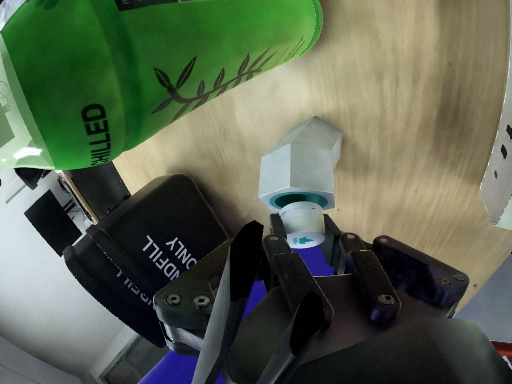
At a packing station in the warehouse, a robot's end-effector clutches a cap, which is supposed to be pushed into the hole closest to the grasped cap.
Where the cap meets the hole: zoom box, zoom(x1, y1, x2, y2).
zoom(260, 160, 360, 260)
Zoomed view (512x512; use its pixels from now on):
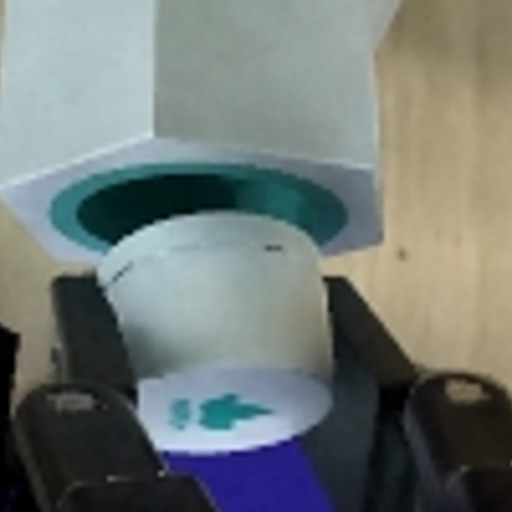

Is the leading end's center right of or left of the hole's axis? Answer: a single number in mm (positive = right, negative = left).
1.7

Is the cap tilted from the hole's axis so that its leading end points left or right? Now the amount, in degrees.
5° left

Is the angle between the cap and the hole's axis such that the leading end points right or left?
Left

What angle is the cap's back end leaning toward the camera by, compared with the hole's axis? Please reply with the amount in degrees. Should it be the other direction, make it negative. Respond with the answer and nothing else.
11

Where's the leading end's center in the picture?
(209, 269)

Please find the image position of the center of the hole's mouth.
(197, 220)

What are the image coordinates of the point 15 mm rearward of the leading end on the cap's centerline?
(217, 372)

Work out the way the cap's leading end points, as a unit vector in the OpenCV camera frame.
[0.02, -0.83, 0.55]

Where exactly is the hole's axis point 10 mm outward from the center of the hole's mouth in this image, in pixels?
(196, 289)

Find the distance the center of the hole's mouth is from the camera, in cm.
17.0 cm

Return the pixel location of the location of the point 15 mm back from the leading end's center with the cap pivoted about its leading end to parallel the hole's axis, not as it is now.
(206, 379)

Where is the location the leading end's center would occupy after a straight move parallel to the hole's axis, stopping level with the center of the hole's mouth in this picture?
(210, 212)
